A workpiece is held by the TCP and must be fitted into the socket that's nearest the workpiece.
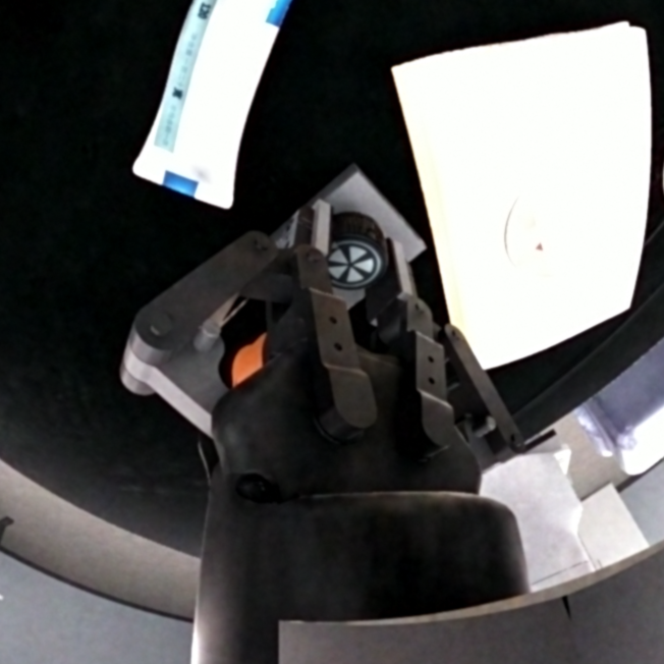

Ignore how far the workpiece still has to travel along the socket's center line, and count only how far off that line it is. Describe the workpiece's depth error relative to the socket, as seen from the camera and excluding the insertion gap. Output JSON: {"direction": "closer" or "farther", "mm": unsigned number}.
{"direction": "closer", "mm": 10.0}
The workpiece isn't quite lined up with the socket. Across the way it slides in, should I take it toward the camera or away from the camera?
away
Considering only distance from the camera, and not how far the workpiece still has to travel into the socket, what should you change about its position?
Move it farther from the camera
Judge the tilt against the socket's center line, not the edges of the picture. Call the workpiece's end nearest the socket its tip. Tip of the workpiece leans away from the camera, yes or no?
No
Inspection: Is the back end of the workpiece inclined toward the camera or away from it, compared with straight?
The back end is inclined 7° away from the camera.
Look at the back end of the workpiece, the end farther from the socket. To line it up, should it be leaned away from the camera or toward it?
Toward it
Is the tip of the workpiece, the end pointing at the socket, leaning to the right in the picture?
Yes
